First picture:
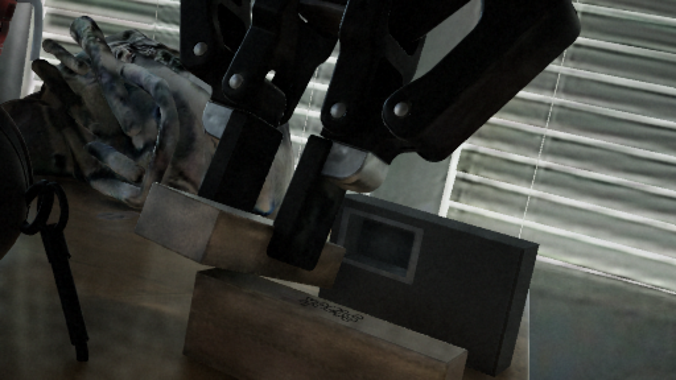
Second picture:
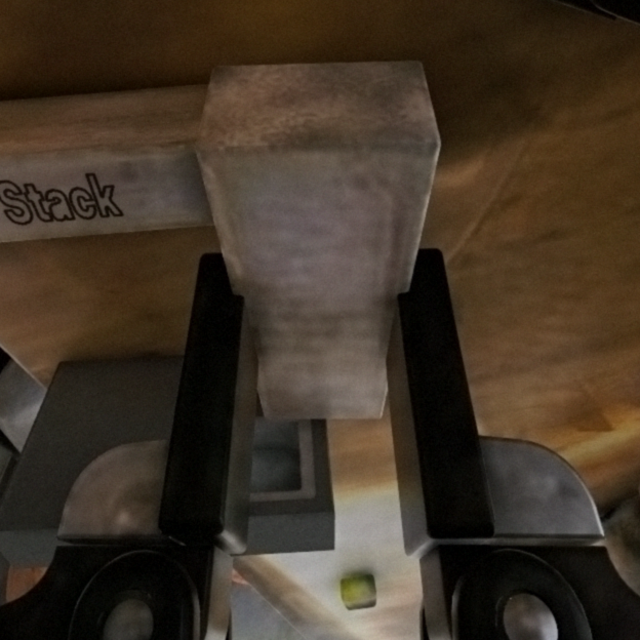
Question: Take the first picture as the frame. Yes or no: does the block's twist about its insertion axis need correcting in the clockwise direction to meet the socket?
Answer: No

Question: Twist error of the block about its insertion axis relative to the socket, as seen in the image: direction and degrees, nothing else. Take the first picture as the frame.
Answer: clockwise 3.7°

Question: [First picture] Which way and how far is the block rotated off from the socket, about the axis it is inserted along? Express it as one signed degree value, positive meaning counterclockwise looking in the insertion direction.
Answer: -3.7°

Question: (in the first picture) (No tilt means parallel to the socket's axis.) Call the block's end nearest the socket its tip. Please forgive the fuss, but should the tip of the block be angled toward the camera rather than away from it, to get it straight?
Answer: Yes

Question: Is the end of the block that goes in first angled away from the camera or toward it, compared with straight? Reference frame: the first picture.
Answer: away

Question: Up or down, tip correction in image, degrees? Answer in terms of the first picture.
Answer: Up 12.0°

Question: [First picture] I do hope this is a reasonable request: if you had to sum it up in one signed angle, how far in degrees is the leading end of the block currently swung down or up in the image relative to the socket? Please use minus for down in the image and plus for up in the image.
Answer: -12.0°

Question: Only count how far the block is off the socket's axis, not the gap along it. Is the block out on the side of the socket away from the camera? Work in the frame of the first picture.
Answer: Yes

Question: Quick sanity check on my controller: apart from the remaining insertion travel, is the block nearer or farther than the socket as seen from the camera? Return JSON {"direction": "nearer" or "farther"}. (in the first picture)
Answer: {"direction": "farther"}

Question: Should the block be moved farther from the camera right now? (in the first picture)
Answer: No
